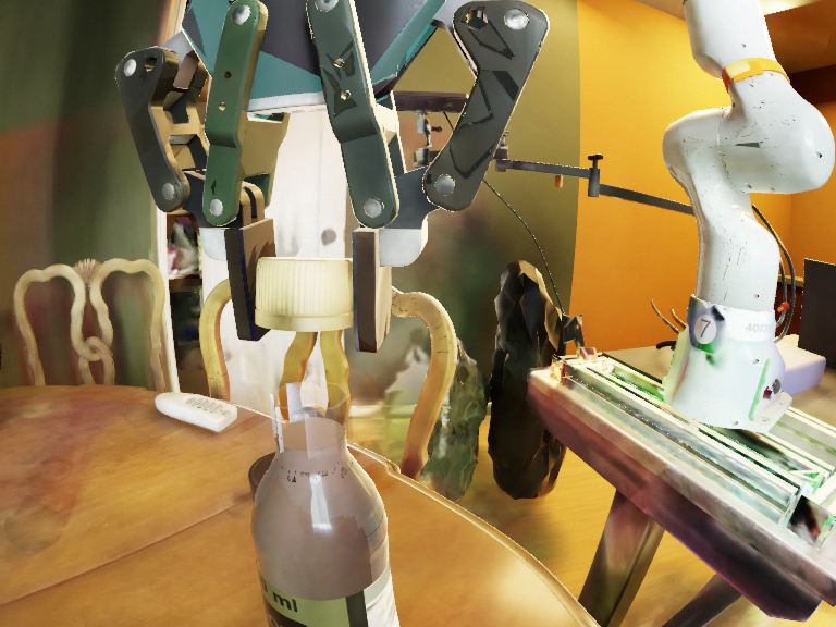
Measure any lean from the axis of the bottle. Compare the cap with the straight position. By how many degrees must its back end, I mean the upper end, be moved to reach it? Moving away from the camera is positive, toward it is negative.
-4°
